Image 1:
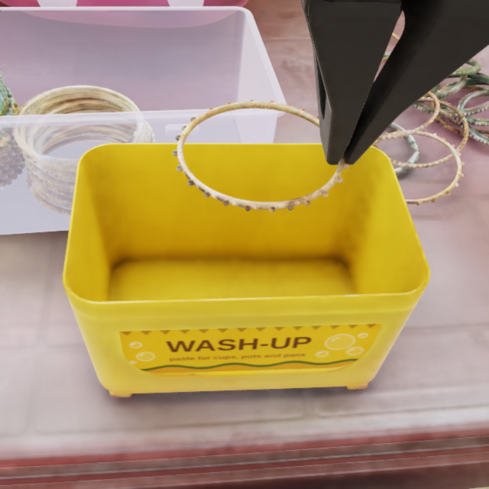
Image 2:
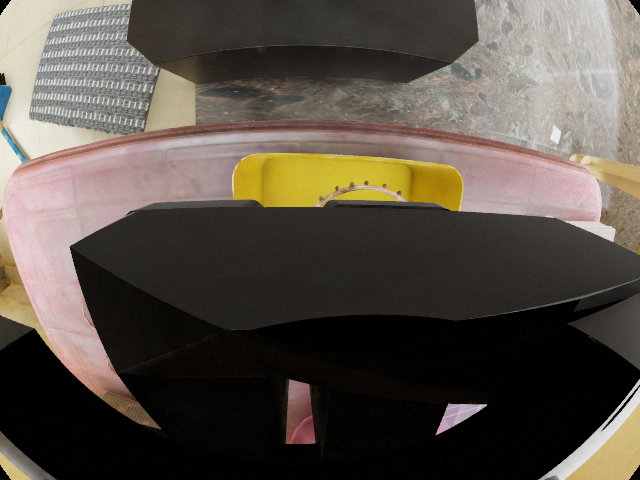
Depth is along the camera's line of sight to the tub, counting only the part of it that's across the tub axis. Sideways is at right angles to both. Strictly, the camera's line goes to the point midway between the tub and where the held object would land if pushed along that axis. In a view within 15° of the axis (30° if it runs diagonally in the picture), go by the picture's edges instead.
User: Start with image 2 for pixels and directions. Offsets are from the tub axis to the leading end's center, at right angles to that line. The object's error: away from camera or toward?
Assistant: Toward the camera.
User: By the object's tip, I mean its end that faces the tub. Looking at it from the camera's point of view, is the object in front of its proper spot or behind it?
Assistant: front
